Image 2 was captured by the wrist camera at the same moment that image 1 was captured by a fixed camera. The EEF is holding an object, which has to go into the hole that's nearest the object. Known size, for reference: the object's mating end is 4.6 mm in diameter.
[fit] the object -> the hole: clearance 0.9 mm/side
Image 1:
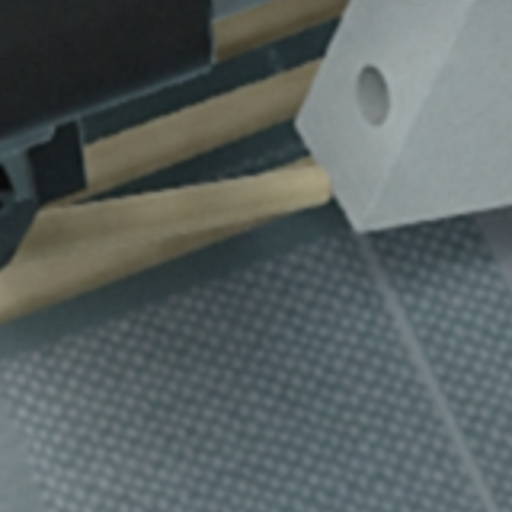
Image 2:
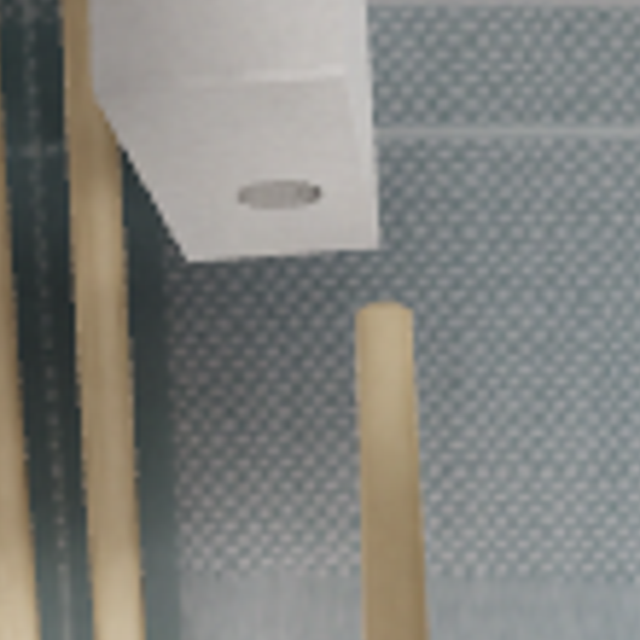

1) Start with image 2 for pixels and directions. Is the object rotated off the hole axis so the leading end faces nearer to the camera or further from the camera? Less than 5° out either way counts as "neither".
neither
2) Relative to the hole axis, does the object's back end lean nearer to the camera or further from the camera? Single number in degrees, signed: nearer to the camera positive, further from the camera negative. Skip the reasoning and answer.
-1
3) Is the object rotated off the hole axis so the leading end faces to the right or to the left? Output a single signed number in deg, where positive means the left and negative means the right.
-1
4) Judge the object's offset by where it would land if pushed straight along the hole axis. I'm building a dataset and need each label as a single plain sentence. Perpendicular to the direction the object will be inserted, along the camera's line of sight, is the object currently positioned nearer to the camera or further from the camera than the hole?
It is positioned further from the camera.
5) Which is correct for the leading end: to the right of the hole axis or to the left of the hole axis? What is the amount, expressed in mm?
7.2 mm right
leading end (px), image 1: (325, 183)
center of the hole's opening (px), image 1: (372, 95)
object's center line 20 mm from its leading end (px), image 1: (155, 215)
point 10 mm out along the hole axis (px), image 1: (291, 109)
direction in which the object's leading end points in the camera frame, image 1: [0.91, -0.18, 0.37]
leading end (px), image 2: (383, 305)
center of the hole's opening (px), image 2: (279, 195)
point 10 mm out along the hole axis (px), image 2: (285, 325)
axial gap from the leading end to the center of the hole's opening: 7.7 mm
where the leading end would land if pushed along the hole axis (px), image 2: (377, 207)
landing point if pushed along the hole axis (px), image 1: (388, 172)
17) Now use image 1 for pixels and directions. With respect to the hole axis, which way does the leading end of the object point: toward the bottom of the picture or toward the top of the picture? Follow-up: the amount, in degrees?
0°
